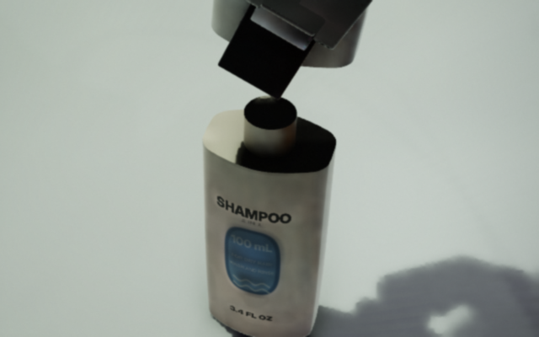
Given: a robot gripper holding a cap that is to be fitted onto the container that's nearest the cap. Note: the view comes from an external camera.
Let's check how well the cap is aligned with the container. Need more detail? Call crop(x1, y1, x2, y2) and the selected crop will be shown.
crop(180, 0, 430, 250)
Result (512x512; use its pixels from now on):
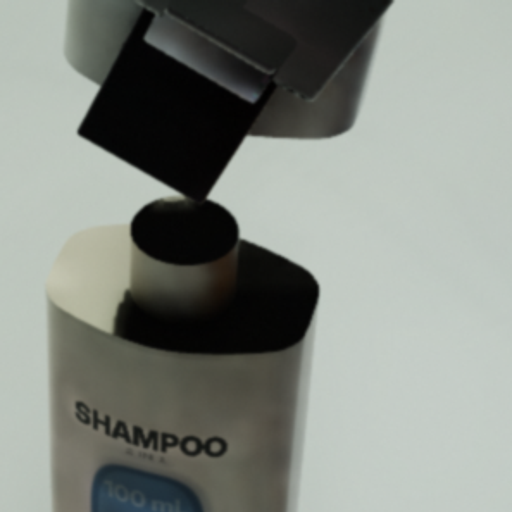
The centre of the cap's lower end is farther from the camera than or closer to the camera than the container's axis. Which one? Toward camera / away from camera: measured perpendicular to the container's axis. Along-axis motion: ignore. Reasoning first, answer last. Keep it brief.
Bottom at (217, 63), container at (184, 229)
Gap along the axis ≈ 35.3 mm
Pushed straight on, it lands at (209, 242)
Its miss has a component of 12.5 px closer to the camera
Scale that way ≈ 3.96 px/mm
Offset = 12.5 / 3.96 = 3.2 mm
Answer: Closer
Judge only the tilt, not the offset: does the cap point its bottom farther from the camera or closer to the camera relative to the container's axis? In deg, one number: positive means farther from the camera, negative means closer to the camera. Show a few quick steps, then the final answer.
Bottom at (217, 63)
10 mm back along its center line: (226, 9)
If it were straight, that would be at (219, 7)
The difference has a component of 1.3 px closer to the camera
At about 3.82 px/mm, that's 1.3 / 3.82 = 0.3 mm
Its top leans asin(0.3 / 10) = 2° that way, so its bottom points farther from the camera
Answer: 2
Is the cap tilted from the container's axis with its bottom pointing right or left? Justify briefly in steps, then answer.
Bottom at (217, 63)
10 mm back along its center line: (226, 9)
If it were straight, that would be at (219, 7)
The difference has a component of 7.0 px right
At about 6.83 px/mm, that's 7.0 / 6.83 = 1.0 mm
Its top leans asin(1.0 / 10) = 6° that way, so its bottom points left
Answer: Left
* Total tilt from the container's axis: 6°
